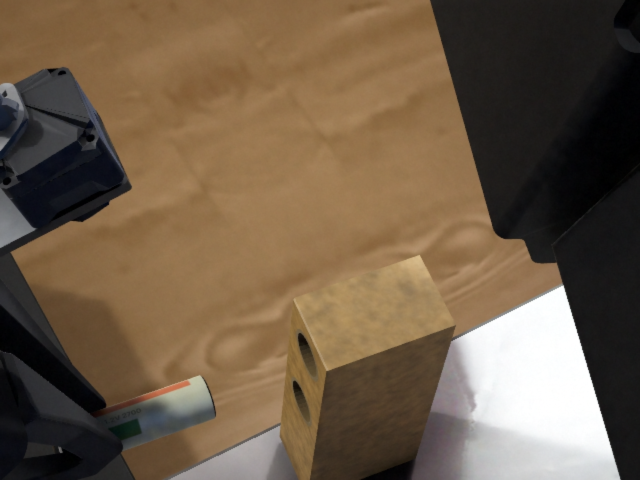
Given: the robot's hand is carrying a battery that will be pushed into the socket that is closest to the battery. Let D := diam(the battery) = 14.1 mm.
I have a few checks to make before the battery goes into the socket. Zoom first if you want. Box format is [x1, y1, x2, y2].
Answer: [0, 140, 340, 480]
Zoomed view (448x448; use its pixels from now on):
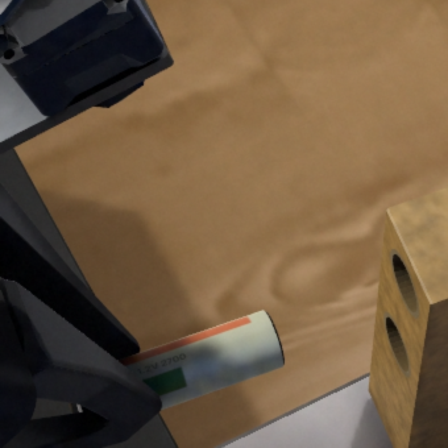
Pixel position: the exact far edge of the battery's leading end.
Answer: [270, 339]
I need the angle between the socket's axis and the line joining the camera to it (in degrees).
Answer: 77
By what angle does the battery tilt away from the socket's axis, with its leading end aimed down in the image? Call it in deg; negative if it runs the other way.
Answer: 0
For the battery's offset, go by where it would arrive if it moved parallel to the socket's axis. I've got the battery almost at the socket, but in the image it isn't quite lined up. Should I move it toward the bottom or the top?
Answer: top
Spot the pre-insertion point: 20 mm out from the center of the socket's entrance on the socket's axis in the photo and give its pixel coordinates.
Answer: [327, 311]
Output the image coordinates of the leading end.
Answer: [275, 337]
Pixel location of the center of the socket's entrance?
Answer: [404, 283]
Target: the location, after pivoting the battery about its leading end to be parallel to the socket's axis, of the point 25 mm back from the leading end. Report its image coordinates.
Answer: [174, 373]
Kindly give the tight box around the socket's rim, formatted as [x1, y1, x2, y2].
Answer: [392, 254, 417, 313]
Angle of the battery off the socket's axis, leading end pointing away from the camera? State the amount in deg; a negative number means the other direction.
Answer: 1
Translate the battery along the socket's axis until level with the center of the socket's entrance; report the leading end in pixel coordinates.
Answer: [409, 290]
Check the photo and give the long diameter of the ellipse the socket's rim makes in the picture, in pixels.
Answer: 62
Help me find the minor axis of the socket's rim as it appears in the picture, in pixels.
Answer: 14
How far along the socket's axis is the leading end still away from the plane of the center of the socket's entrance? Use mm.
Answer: 34.2 mm
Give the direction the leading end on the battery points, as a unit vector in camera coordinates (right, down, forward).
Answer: [0.92, -0.30, 0.27]
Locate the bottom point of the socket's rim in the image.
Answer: [415, 313]
